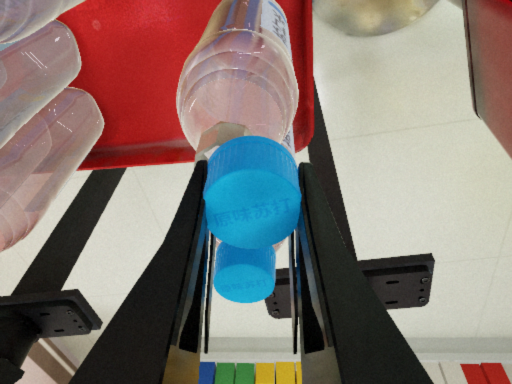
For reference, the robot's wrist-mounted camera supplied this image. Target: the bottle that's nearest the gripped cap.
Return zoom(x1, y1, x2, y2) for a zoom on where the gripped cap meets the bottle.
zoom(130, 40, 370, 280)
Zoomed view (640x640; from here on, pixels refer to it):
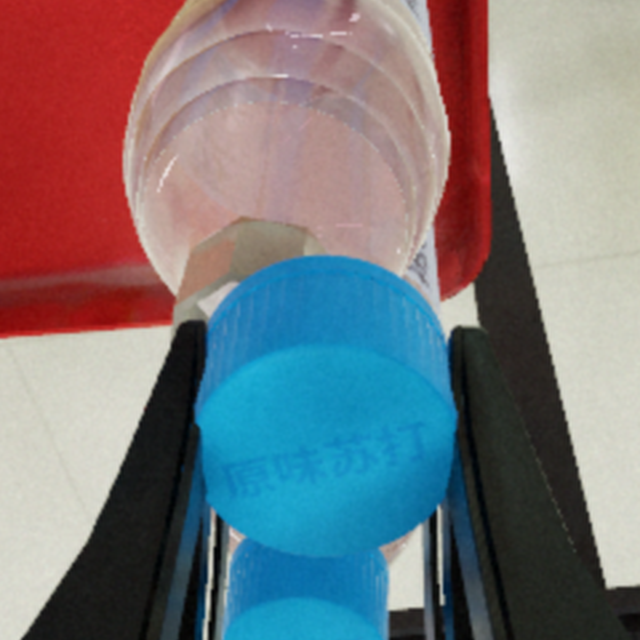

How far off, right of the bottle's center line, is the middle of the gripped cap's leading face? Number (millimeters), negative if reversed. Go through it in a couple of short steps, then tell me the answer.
Leading end at (324, 367), bottle at (254, 349)
Gap along the axis ≈ 14.9 mm
Pushed straight on, it lands at (328, 304)
Its miss has a component of 68.1 px right
Scale that way ≈ 7.14 px/mm
Offset = 68.1 / 7.14 = 9.5 mm
Final answer: 9.5

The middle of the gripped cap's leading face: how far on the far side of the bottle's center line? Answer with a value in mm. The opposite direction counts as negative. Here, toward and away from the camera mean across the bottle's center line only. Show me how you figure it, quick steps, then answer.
Leading end at (324, 367), bottle at (254, 349)
Gap along the axis ≈ 14.9 mm
Pushed straight on, it lands at (328, 304)
Its miss has a component of 54.3 px toward the camera
Scale that way ≈ 5.95 px/mm
Offset = 54.3 / 5.95 = 9.1 mm
Final answer: -9.1

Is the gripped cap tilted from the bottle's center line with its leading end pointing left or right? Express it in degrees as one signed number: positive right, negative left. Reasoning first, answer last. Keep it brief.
Leading end at (324, 367)
10 mm back along its center line: (324, 412)
If it were straight, that would be at (320, 416)
The difference has a component of 3.8 px right
At about 8.47 px/mm, that's 3.8 / 8.47 = 0.4 mm
Its back end leans asin(0.4 / 10) = 2° that way, so its leading end points left
Final answer: -2
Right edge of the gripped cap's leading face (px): (446, 379)
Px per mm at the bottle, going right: 7.0
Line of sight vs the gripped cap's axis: 32 degrees
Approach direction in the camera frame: [0.03, -0.61, 0.79]
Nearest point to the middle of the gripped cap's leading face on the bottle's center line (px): (243, 414)
